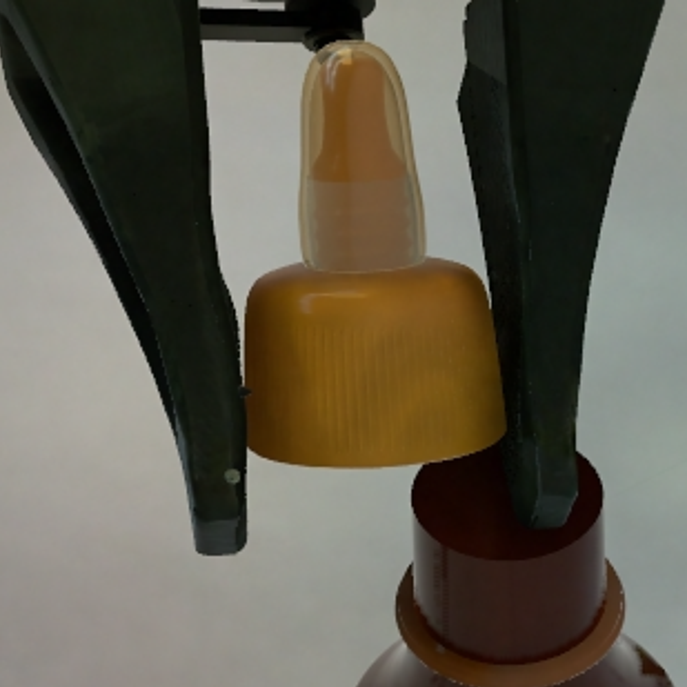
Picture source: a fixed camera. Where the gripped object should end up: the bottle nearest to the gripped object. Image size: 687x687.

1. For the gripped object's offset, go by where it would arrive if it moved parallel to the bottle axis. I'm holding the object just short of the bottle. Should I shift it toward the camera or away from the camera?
I should shift it toward the camera.
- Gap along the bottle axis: 0.008 m
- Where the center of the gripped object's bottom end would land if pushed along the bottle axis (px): [379, 482]
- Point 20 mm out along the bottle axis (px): [507, 373]
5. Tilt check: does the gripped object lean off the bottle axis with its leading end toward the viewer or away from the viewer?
Toward
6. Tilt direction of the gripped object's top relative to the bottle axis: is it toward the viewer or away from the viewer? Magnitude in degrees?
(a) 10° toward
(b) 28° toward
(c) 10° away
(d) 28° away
d
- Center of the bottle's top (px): [508, 494]
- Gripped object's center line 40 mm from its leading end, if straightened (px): [361, 175]
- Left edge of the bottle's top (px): [410, 497]
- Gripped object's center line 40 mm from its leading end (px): [359, 118]
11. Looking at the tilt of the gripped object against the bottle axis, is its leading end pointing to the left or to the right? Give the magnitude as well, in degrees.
Right, 1°
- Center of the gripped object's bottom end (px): [376, 437]
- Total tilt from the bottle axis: 28°
